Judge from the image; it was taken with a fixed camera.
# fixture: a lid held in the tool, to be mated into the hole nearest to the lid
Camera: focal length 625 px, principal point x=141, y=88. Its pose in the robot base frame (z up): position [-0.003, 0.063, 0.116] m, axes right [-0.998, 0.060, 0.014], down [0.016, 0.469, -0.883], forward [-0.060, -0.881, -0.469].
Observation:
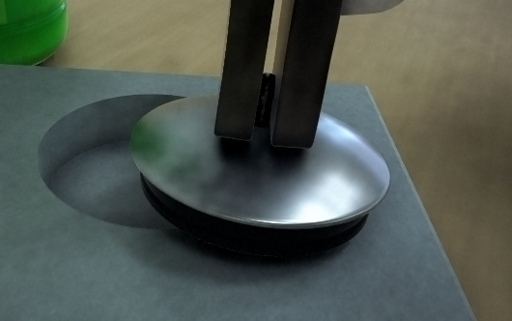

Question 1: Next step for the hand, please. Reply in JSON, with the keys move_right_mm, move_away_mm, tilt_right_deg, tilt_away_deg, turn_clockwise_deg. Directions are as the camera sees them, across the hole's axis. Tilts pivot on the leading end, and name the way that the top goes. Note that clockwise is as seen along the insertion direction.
{"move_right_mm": -21.1, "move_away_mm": 14.0, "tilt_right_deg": -2, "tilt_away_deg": -4, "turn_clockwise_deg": 0}
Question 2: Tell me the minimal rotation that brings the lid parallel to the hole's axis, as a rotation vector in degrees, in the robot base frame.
[-4, 3, 0]
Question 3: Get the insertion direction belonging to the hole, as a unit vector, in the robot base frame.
[0.00, 0.00, -1.00]
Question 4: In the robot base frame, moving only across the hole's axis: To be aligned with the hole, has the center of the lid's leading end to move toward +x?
Yes
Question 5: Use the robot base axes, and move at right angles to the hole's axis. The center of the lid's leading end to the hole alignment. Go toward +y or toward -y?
-y
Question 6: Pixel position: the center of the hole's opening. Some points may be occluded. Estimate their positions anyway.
x=155, y=150
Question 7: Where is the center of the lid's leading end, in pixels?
x=251, y=184
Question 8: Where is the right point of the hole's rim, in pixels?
x=275, y=160
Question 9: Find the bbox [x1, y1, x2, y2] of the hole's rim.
[36, 94, 275, 228]
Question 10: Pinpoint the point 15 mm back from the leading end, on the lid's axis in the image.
x=261, y=118
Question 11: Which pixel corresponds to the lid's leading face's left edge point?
x=140, y=170
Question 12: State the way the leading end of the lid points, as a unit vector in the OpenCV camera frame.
[-0.06, 0.91, 0.41]
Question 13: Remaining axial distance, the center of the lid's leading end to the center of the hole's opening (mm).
3.0 mm
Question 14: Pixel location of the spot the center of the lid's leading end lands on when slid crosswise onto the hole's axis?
x=156, y=139
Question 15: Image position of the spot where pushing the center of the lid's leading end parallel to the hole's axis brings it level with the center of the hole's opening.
x=250, y=195
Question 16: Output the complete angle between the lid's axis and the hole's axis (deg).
5°
